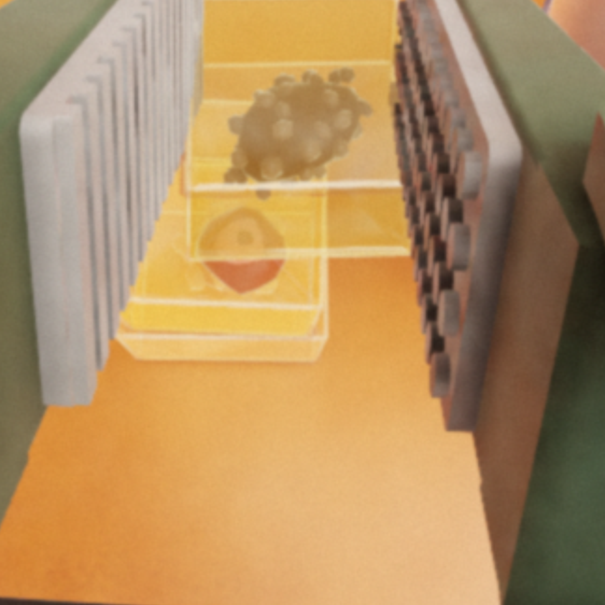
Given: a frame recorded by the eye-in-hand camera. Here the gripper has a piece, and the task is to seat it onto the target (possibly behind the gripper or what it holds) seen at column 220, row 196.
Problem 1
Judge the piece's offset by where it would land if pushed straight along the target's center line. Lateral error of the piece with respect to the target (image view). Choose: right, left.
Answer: Right
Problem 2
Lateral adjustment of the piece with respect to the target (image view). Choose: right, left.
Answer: Left
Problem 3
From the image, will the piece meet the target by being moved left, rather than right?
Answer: Yes
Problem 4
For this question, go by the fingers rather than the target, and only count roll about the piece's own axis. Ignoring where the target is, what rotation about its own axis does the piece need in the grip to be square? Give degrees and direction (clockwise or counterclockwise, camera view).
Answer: 5.7° clockwise
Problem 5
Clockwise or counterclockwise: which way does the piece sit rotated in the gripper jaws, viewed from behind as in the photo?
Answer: Counterclockwise
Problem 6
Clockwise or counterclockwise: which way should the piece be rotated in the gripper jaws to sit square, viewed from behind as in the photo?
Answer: Clockwise
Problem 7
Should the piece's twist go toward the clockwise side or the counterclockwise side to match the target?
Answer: clockwise
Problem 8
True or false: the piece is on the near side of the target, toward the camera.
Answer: False
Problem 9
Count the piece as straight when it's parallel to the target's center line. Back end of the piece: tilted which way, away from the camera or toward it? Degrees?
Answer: Away from the camera, 4.4°
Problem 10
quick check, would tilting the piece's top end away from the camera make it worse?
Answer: yes
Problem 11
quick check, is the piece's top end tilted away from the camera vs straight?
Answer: yes
